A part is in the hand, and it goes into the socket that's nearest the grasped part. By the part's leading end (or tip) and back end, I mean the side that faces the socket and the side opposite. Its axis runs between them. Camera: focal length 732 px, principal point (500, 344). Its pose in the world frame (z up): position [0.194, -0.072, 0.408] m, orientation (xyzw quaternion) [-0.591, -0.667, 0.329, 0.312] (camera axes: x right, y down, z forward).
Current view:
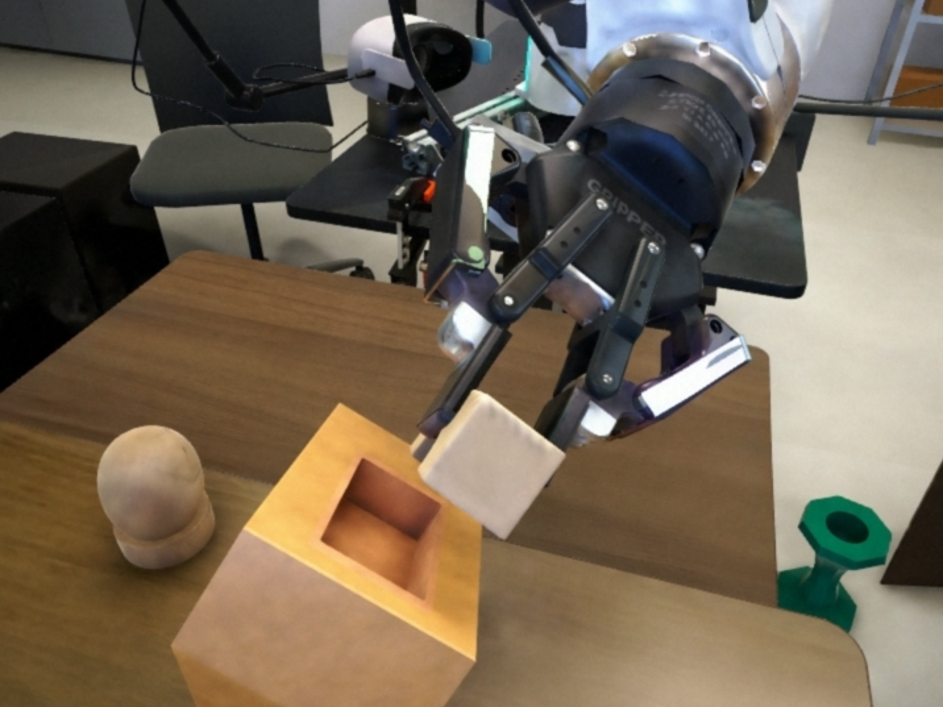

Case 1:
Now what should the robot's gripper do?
Tilt the part's back end 3 degrees left and 16 degrees toward the camera, pivoting on its leading end. Shift the part 11 mm left and 4 mm away from the camera. Then push it straight in.
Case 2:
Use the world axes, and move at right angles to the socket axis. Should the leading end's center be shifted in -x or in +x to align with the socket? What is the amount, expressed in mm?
7 mm -x
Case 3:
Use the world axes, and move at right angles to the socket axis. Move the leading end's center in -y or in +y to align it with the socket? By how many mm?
9 mm -y
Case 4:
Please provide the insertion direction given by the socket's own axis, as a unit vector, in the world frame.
[0.41, -0.48, -0.78]
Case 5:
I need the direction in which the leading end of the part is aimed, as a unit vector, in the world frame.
[0.62, -0.52, -0.59]
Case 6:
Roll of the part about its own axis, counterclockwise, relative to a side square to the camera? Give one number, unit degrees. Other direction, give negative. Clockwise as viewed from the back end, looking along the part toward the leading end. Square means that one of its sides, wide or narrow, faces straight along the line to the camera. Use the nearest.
+12
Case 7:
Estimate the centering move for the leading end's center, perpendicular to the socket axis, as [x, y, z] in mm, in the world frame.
[-6.7, -9.3, 2.2]
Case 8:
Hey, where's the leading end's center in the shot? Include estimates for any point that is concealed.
(450, 489)
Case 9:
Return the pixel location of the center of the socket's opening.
(389, 519)
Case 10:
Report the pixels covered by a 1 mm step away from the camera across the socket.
1.4
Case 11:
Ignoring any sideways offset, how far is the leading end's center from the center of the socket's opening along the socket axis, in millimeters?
22 mm
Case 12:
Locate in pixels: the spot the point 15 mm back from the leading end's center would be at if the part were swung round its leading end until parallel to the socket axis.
(476, 451)
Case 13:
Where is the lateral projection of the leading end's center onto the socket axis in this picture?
(424, 466)
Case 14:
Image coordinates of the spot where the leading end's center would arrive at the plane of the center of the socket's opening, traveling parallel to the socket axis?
(413, 544)
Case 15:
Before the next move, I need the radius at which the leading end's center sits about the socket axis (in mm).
12
